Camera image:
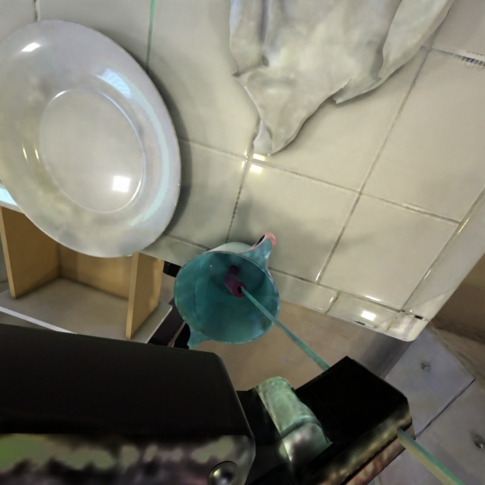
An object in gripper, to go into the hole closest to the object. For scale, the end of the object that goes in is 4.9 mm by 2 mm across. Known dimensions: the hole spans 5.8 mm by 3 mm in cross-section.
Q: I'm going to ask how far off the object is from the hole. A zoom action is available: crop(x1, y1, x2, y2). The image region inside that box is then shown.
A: crop(220, 220, 320, 320)
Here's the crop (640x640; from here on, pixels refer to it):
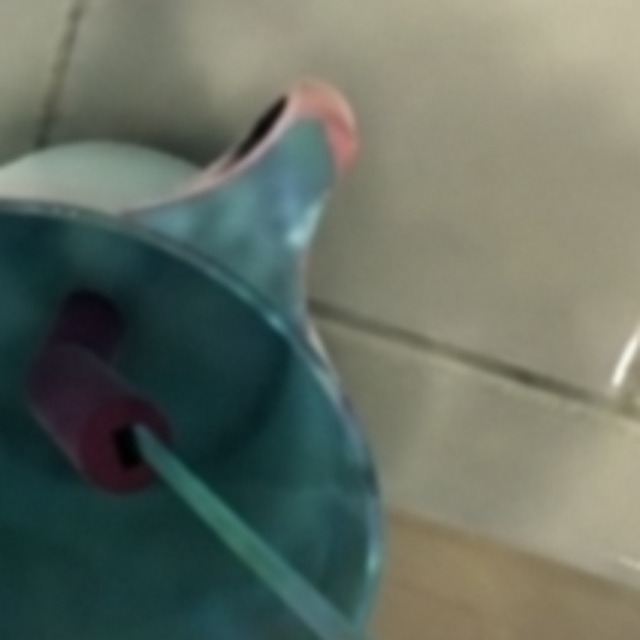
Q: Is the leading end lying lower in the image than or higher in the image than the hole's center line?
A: higher
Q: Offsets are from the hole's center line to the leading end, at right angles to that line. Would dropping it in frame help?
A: Yes
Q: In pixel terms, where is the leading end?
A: (141, 439)
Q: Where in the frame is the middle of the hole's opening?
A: (127, 447)
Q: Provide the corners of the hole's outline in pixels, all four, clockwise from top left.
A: (111, 432), (130, 424), (142, 462), (123, 470)
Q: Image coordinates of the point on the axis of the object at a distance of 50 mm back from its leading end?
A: (289, 573)
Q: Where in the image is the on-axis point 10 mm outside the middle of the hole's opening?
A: (148, 469)
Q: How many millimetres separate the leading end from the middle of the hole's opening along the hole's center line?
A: 2.4 mm
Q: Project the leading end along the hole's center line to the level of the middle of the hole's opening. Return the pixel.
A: (136, 434)
